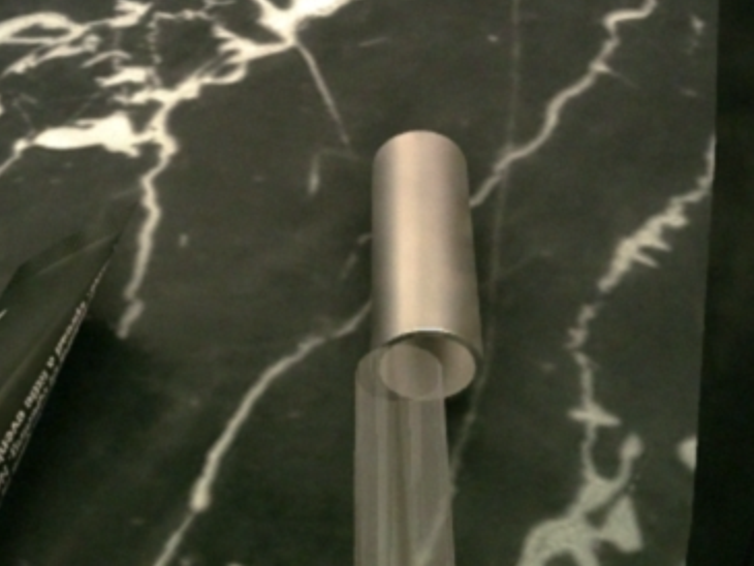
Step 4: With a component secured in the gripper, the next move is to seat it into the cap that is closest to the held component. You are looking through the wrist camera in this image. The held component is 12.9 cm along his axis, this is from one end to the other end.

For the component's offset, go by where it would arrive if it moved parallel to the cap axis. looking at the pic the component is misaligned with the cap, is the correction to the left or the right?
to the right
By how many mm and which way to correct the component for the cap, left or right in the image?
3 mm right
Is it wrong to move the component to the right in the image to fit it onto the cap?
No
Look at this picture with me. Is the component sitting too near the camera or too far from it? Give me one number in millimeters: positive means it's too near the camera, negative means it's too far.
+2 mm
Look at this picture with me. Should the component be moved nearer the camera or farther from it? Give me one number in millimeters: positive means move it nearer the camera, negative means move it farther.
-2 mm
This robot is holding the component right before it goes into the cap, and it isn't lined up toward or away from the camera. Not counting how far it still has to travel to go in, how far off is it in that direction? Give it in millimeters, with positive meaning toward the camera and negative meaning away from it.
+2 mm
